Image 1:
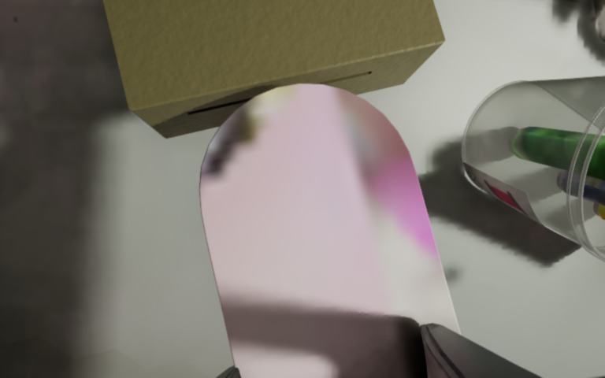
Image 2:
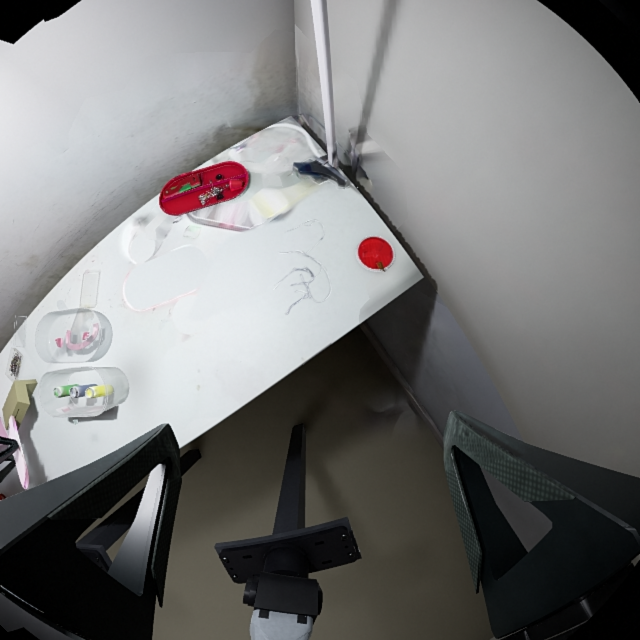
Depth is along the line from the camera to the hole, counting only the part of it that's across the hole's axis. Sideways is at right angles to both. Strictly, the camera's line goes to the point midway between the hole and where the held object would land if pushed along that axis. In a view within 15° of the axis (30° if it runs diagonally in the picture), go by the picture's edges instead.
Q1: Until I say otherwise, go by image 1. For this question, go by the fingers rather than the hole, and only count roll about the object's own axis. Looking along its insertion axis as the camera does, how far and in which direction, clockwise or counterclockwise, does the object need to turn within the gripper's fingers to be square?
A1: It needs to turn 9° counterclockwise in the fingers.
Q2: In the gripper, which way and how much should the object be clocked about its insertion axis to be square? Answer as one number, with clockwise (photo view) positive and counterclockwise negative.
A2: -9°
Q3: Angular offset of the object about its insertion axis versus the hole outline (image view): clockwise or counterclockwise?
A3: counterclockwise
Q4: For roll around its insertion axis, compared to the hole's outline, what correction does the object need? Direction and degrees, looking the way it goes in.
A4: Clockwise 5°
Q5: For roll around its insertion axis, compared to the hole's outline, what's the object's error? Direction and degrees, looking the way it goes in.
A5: Counterclockwise 5°
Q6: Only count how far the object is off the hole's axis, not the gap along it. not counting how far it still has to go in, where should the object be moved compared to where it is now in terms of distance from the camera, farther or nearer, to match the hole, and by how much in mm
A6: farther, 11.1 mm
